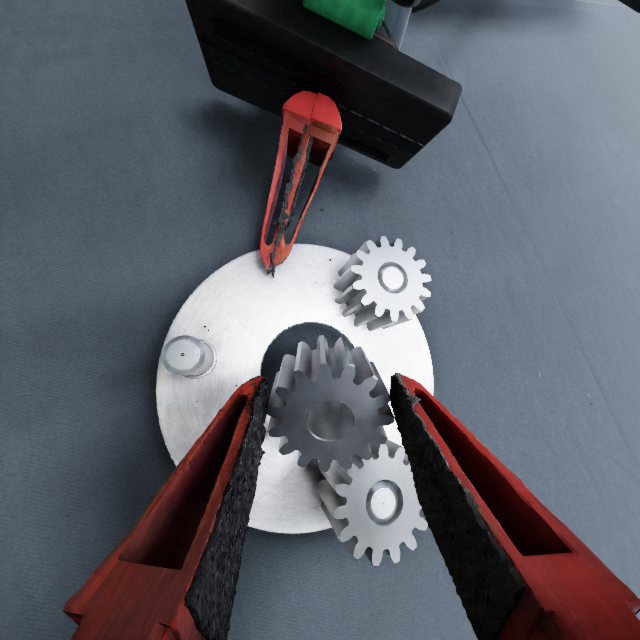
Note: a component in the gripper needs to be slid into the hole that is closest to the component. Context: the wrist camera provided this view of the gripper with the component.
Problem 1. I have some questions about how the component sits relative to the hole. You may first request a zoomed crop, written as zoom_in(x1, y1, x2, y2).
zoom_in(150, 250, 400, 500)
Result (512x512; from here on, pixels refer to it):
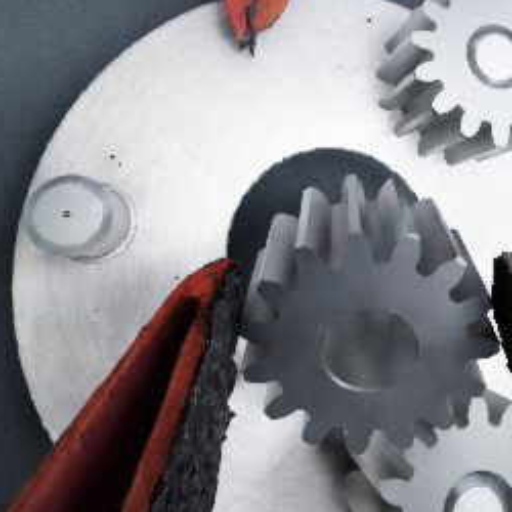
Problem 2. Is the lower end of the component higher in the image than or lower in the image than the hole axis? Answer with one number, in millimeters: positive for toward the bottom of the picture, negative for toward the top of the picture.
+4.0
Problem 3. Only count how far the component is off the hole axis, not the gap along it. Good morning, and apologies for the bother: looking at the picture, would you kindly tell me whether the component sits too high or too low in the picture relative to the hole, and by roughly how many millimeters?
Too low, by 4.0 mm
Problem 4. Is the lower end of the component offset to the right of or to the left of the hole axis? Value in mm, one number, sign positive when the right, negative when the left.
+1.1
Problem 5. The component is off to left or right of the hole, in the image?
Right
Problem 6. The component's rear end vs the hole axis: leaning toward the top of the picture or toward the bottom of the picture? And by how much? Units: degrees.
Down, 28°
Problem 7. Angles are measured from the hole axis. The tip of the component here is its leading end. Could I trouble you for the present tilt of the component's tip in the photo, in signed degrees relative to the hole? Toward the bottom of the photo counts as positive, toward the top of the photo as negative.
-28°
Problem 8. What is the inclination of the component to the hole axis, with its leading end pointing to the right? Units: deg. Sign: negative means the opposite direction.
+12
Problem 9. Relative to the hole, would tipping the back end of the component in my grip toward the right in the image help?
Yes
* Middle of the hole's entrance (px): [334, 251]
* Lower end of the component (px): [361, 271]
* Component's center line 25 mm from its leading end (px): [369, 350]
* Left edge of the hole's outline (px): [226, 251]
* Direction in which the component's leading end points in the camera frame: [-0.03, -0.28, 0.96]
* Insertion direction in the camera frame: [-0.25, 0.20, 0.95]
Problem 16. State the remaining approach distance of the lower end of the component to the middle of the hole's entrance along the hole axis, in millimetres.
Can't tell exactly when looking along the axis: about 15 to 29 mm. A side view would settle it.
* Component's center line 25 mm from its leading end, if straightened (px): [404, 275]
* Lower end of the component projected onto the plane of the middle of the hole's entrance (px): [339, 268]
